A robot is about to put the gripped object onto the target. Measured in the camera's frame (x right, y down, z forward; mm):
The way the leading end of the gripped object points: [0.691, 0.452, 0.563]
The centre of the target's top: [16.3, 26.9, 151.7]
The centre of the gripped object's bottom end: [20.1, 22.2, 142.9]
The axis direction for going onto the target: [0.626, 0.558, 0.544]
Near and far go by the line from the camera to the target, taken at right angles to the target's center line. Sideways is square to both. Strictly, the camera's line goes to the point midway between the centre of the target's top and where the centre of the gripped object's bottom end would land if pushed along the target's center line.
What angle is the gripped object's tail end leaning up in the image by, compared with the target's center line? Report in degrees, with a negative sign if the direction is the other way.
-7

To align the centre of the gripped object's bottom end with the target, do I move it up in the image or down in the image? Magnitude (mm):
5.6 mm down

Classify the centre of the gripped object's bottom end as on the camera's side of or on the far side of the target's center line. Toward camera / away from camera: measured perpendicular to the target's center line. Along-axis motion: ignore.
camera's side
